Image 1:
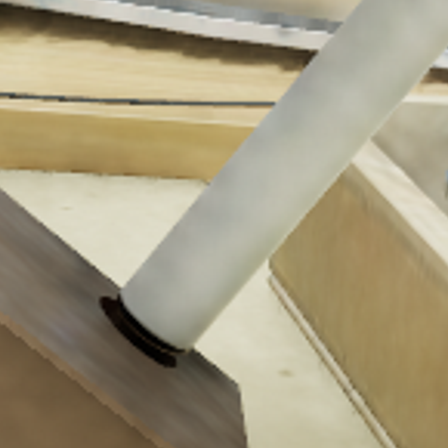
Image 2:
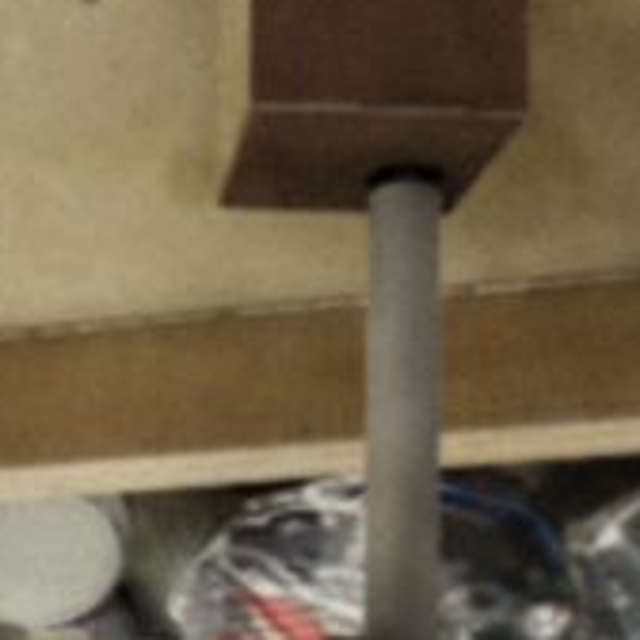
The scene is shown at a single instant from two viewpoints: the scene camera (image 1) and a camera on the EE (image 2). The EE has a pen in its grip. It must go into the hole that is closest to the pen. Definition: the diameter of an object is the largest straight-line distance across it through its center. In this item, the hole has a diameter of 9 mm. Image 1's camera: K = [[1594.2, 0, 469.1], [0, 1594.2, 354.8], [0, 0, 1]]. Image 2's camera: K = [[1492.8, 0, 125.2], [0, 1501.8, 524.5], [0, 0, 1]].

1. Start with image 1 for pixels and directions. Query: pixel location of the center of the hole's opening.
(138, 332)
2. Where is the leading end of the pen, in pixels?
(148, 328)
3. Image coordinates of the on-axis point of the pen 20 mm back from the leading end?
(291, 158)
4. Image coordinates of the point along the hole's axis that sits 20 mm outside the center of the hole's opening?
(292, 170)
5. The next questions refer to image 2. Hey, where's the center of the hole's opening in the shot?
(404, 177)
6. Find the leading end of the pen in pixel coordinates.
(404, 186)
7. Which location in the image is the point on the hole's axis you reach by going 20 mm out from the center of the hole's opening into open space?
(405, 348)
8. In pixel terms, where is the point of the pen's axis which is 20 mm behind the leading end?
(403, 353)
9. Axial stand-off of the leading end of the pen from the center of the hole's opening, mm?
1 mm
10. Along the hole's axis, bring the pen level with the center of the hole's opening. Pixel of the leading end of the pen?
(404, 179)
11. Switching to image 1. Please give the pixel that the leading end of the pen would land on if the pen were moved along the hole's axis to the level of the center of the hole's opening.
(142, 334)
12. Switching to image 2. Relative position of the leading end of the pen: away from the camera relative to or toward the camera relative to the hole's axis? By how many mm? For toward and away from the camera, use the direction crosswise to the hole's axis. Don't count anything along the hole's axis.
0 mm
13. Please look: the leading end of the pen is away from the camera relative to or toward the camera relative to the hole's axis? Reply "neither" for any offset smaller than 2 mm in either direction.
neither
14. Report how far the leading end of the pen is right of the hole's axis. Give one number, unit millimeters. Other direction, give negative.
0
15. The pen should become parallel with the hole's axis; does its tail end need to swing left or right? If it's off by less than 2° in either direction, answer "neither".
neither
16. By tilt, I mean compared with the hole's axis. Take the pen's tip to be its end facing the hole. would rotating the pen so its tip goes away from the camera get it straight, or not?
no
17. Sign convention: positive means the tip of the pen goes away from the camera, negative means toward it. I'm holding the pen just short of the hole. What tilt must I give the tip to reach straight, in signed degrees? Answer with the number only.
-4
